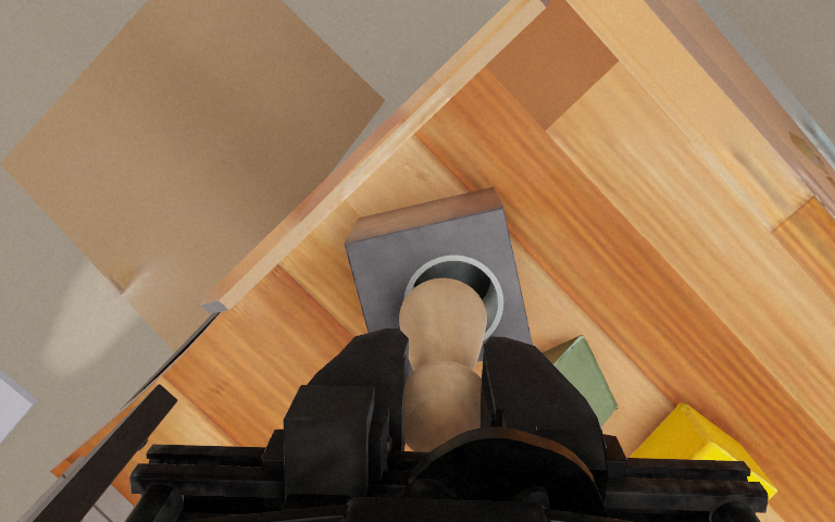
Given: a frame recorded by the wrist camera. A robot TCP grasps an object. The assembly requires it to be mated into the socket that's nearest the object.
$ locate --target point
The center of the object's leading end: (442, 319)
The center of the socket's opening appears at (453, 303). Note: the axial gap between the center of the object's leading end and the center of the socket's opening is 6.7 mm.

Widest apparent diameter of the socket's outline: 89 px
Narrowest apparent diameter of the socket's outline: 84 px
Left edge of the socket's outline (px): (409, 305)
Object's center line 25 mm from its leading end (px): (443, 358)
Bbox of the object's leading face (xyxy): [399, 278, 486, 359]
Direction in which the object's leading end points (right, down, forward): [0.03, -0.29, 0.96]
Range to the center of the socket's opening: 20.5 cm
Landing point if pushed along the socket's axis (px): (442, 311)
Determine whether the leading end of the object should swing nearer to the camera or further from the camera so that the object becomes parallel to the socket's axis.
Further
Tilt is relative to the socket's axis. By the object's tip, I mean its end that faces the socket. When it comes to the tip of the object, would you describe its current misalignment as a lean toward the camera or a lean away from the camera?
Toward
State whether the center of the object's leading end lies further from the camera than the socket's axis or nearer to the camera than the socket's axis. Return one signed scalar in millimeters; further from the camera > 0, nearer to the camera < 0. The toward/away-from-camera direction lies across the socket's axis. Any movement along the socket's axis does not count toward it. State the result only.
2
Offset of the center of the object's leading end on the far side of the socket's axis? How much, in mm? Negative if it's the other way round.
2
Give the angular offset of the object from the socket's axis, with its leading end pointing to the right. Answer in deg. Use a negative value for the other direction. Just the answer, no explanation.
0
